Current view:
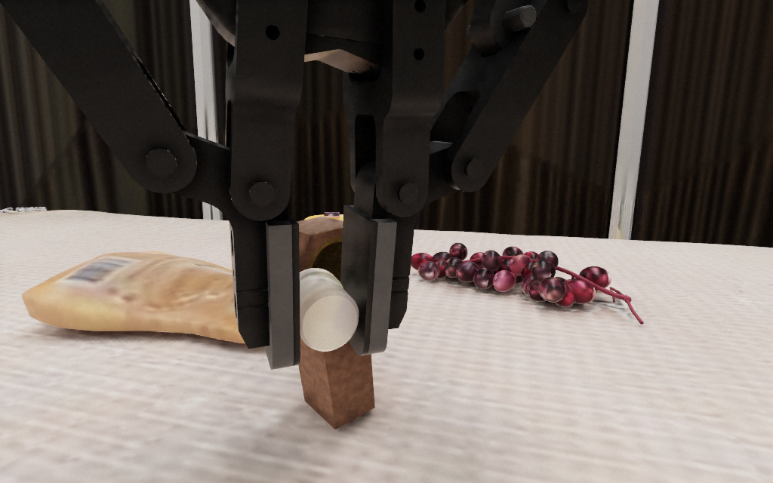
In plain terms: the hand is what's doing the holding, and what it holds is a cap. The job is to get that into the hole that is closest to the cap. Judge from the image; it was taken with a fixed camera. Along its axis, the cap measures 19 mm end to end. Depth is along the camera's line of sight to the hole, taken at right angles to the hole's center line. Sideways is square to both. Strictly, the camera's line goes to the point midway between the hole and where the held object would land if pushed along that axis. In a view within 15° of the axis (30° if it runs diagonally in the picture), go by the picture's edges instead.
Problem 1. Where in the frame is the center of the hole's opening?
(339, 273)
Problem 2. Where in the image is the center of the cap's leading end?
(312, 296)
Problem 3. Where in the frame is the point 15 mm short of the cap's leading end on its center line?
(326, 317)
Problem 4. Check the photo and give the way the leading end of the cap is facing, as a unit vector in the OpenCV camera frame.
[-0.39, -0.25, 0.89]
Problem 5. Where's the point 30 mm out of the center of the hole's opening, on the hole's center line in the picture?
(392, 294)
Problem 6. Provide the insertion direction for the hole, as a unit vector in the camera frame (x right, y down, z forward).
[-0.61, -0.15, 0.78]
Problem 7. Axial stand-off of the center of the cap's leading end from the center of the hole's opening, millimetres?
16.5 mm
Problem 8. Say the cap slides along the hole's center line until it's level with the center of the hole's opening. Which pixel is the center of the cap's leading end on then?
(288, 284)
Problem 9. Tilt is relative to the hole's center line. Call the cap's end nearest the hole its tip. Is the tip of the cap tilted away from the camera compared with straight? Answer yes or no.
yes
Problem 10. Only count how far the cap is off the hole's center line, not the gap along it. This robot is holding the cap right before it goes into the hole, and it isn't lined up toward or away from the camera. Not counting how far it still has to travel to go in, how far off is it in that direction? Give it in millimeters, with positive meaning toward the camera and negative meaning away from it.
+16.2 mm
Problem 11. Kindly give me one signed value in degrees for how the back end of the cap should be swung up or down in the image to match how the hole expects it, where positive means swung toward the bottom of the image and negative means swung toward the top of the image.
-11.1°
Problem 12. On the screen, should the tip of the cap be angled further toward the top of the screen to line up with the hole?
No
